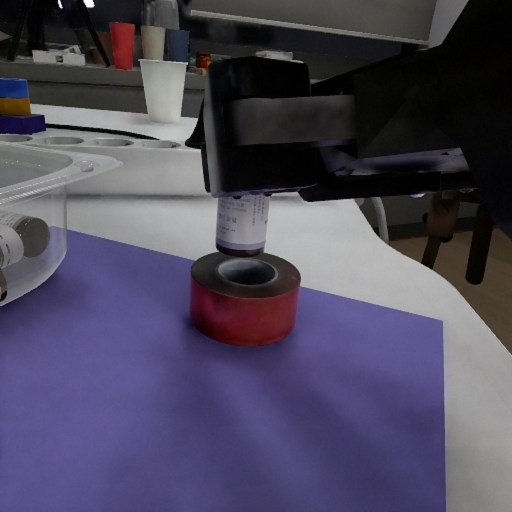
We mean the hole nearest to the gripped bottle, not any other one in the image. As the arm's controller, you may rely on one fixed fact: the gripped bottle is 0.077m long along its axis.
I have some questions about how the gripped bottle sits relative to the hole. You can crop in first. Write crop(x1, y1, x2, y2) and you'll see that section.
crop(170, 200, 310, 340)
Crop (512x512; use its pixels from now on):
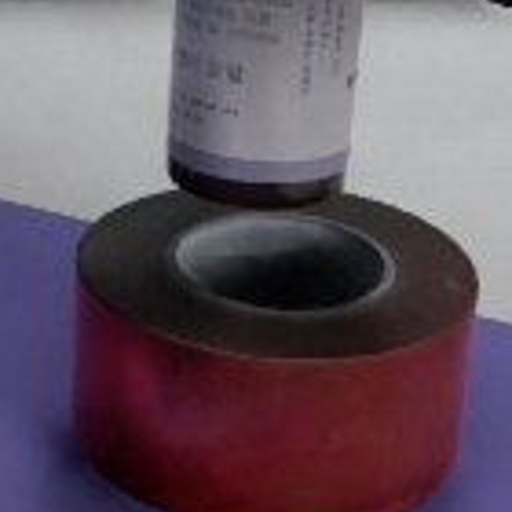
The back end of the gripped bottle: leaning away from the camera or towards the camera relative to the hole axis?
away
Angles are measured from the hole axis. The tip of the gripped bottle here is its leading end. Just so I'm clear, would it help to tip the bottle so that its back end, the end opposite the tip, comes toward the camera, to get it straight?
Yes
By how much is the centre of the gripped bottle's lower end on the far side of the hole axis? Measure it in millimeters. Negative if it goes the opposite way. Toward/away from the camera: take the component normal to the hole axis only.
5.6
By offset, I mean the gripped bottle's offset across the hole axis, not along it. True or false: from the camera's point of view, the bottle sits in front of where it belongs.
False
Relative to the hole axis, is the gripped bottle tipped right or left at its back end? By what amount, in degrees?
0°
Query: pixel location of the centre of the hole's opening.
[283, 260]
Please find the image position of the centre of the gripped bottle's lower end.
[255, 181]
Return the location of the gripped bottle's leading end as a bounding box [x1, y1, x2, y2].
[165, 153, 344, 213]
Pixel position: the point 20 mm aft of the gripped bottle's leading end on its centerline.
[267, 31]
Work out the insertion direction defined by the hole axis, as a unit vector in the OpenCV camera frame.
[-0.08, 0.91, 0.40]
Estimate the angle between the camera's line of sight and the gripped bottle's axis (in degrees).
71°
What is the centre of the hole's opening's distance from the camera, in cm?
20.7 cm
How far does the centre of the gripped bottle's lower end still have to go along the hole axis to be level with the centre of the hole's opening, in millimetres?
8.3 mm
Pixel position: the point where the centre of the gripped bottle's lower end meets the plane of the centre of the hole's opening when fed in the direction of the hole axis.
[251, 239]
